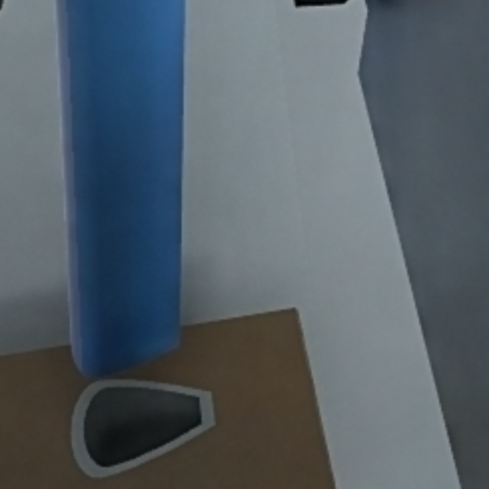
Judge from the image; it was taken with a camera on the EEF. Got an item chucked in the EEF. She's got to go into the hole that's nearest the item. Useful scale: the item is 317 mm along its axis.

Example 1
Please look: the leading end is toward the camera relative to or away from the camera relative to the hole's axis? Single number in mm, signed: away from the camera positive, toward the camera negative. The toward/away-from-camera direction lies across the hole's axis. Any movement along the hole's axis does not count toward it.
-4.4
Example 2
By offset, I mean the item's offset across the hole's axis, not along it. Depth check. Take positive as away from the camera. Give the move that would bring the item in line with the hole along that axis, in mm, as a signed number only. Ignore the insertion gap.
+4.4
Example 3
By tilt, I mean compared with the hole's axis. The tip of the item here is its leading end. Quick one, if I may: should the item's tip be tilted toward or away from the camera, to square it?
Toward
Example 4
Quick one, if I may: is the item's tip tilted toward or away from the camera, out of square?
Away
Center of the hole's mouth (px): (142, 420)
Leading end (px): (124, 338)
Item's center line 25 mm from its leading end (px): (122, 201)
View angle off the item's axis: 28.0°
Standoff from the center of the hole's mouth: 17.5 mm
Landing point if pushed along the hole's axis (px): (142, 458)
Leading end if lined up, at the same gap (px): (125, 303)
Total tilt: 14.7°
